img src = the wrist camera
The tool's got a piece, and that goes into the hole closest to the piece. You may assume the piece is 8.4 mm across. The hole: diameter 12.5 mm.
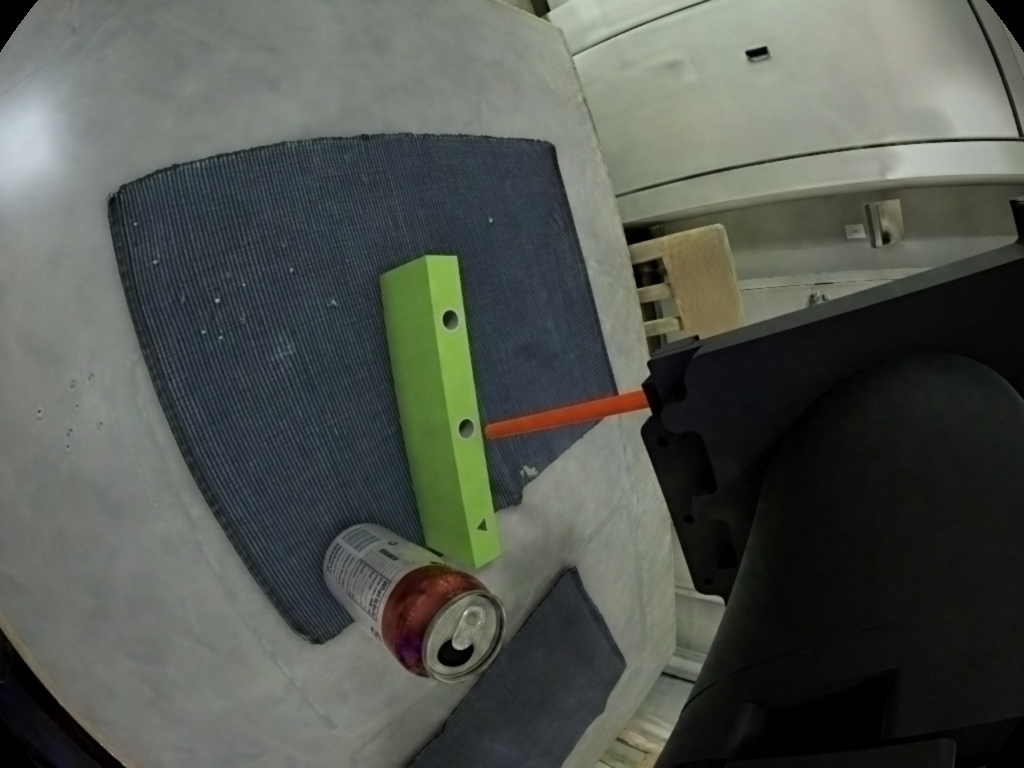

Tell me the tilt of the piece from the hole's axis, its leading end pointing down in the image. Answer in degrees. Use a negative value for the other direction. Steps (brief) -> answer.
Leading end at [489, 431]
50 mm back along its center line: [551, 419]
If it were straight, that would be at [554, 438]
The difference has a component of 19.1 px up in the image
At about 1.91 px/mm, that's 19.1 / 1.91 = 10.0 mm
Its back end leans asin(10.0 / 50) = 12° that way, so its leading end points down in the image
So: 12

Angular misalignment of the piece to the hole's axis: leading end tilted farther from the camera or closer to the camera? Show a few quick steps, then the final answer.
Leading end at [489, 431]
50 mm back along its center line: [551, 419]
If it were straight, that would be at [554, 438]
The difference has a component of 4.1 px closer to the camera
At about 1.19 px/mm, that's 4.1 / 1.19 = 3.4 mm
Its back end leans asin(3.4 / 50) = 4° that way, so its leading end points farther from the camera
So: Farther

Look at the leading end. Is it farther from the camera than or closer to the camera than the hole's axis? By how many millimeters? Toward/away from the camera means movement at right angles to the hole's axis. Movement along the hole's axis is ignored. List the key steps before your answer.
Leading end at [489, 431], hole at [466, 428]
Gap along the axis ≈ 19.9 mm
Pushed straight in, it lands at [468, 429]
Its miss has a component of 2.2 px farther from the camera
Scale that way ≈ 1.2 px/mm
Offset = 2.2 / 1.2 = 1.8 mm
So: 1.8 mm farther
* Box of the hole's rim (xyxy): [458, 419, 473, 438]
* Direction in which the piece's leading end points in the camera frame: [-0.68, 0.21, 0.71]
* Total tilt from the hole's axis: 12°
